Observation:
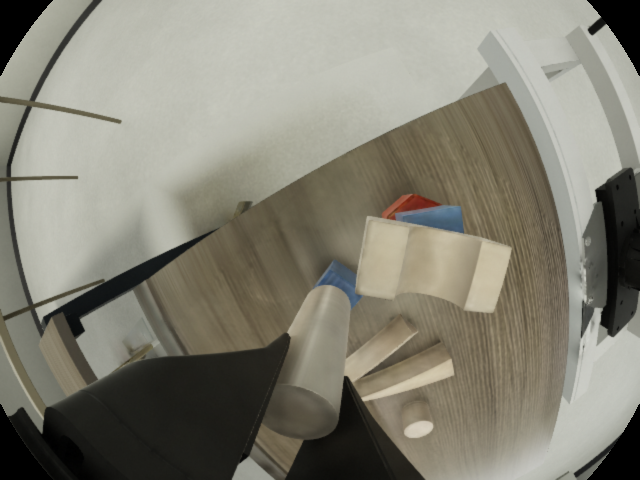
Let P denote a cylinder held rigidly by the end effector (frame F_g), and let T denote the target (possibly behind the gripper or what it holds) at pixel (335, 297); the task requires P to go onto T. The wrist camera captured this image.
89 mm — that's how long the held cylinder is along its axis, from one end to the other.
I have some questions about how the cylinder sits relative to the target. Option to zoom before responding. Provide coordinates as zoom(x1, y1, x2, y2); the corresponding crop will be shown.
zoom(240, 230, 440, 430)
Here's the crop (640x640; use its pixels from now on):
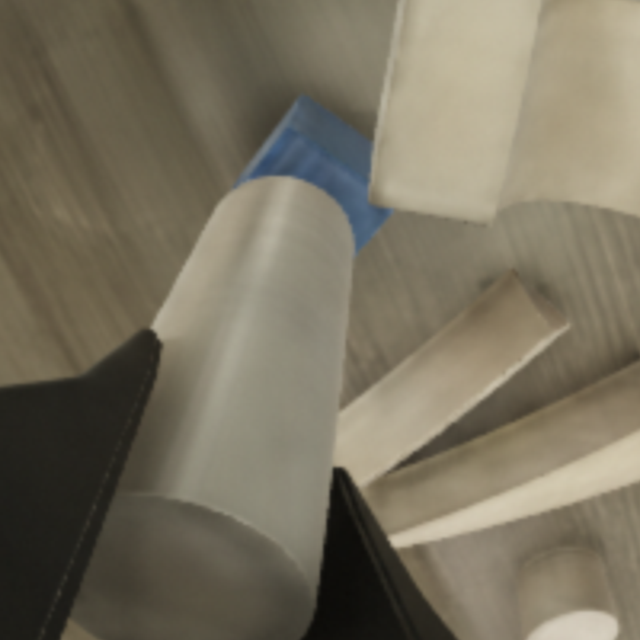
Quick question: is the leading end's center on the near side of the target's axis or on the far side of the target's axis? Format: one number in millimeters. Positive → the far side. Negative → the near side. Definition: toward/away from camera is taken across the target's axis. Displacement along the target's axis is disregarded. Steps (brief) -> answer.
Leading end at [280, 244], target at [304, 215]
Gap along the axis ≈ 13.9 mm
Pushed straight on, it lands at [288, 218]
Its miss has a component of 6.8 px to the far side
Scale that way ≈ 4.3 px/mm
Offset = 6.8 / 4.3 = 1.6 mm
=> 1.6
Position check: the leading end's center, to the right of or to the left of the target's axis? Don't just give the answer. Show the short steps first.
Leading end at [280, 244], target at [304, 215]
Gap along the axis ≈ 13.9 mm
Pushed straight on, it lands at [288, 218]
Its miss has a component of 14.1 px left
Scale that way ≈ 4.7 px/mm
Offset = 14.1 / 4.7 = 3.0 mm
=> Left
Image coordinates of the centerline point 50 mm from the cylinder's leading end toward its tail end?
[235, 389]
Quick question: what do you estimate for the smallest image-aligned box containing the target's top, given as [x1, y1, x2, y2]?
[211, 123, 400, 300]
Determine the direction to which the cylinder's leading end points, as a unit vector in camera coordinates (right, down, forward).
[0.15, -0.16, 0.98]
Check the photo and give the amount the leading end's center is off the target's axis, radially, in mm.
3.4 mm
